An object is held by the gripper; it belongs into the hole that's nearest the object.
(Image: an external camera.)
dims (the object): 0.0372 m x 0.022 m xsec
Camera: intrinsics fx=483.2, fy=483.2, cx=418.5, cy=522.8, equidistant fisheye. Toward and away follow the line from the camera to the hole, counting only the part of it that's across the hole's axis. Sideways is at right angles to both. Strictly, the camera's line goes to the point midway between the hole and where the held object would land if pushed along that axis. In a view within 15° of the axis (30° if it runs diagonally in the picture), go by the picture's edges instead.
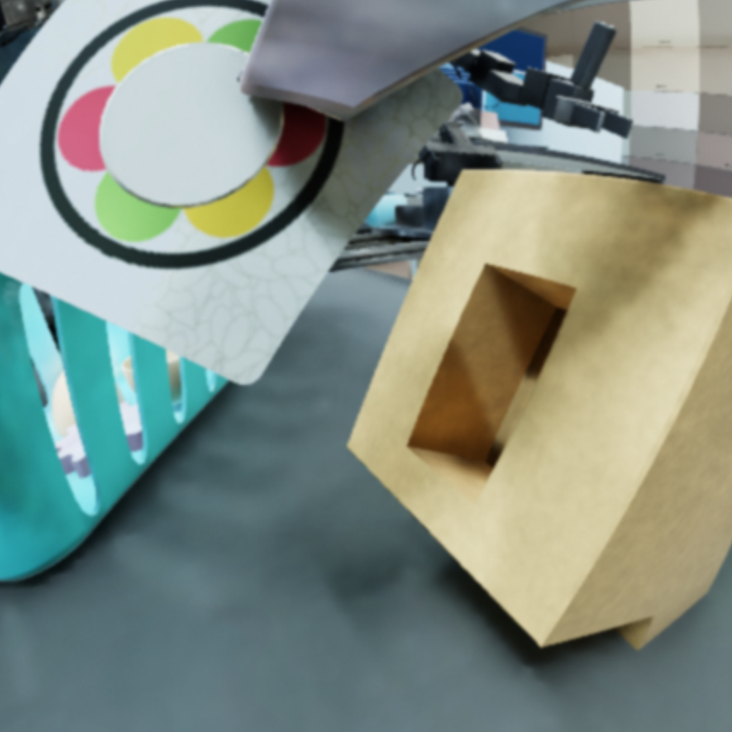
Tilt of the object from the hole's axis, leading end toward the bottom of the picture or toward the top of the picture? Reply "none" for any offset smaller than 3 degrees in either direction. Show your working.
Leading end at [330, 229]
30 mm back along its center line: [107, 101]
If it were straight, that would be at [68, 157]
The difference has a component of 69.2 px toward the top of the picture
At about 9.69 px/mm, that's 69.2 / 9.69 = 7.1 mm
Its tail end leans asin(7.1 / 30) = 14° that way, so its leading end points toward the bottom of the picture
Final answer: Down
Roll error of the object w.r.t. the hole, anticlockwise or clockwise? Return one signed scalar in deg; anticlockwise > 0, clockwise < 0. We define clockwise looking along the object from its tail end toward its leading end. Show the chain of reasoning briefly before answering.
Across its leading end, its midline runs from [242, 364] to [424, 114]
Matched to the hole, that would run from [242, 365] to [423, 114]
So it's rolled about 1° clockwise
Final answer: -1
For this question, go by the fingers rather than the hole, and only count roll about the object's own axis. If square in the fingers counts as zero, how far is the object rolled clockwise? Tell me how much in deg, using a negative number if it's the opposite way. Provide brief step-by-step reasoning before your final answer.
Across its leading end, its midline runs from [242, 364] to [424, 114]
Square in the fingers, that would run from [241, 361] to [429, 112]
So it's rolled about 5° anticlockwise
Final answer: -5
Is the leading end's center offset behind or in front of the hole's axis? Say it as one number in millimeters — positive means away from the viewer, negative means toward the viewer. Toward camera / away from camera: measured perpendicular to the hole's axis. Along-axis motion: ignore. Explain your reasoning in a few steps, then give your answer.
Leading end at [330, 229], hole at [481, 375]
Gap along the axis ≈ 35.9 mm
Pushed straight in, it lands at [531, 323]
Its miss has a component of 23.9 px toward the viewer
Scale that way ≈ 4.4 px/mm
Offset = 23.9 / 4.4 = 5.4 mm
Final answer: -5.4
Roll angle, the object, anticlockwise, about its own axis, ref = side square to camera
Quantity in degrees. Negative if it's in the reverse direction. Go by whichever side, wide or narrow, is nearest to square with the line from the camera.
9
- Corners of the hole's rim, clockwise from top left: [484, 262], [578, 288], [476, 506], [405, 445]
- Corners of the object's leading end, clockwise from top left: [390, 129], [470, 96], [252, 391], [235, 346]
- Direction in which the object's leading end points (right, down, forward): [0.71, 0.32, 0.63]
